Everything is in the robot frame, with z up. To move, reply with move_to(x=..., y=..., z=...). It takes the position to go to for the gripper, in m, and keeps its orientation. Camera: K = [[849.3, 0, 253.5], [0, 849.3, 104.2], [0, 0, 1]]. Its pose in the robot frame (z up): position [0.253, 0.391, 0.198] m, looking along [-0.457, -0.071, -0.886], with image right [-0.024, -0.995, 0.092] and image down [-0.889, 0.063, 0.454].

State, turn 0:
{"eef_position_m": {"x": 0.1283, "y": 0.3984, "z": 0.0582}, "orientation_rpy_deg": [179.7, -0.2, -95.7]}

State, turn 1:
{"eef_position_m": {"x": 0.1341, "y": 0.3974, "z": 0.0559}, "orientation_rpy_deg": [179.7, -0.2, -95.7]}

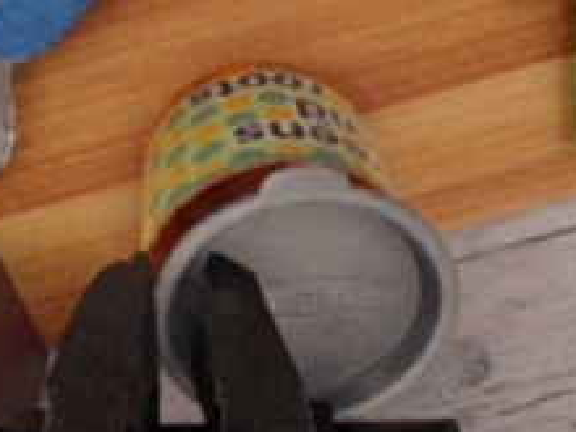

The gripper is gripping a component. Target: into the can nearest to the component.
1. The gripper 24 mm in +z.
move_to(x=0.1341, y=0.3974, z=0.0799)
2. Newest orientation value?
[179.7, -0.2, -95.7]
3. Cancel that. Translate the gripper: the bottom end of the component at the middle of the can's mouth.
move_to(x=0.1323, y=0.4007, z=0.0469)
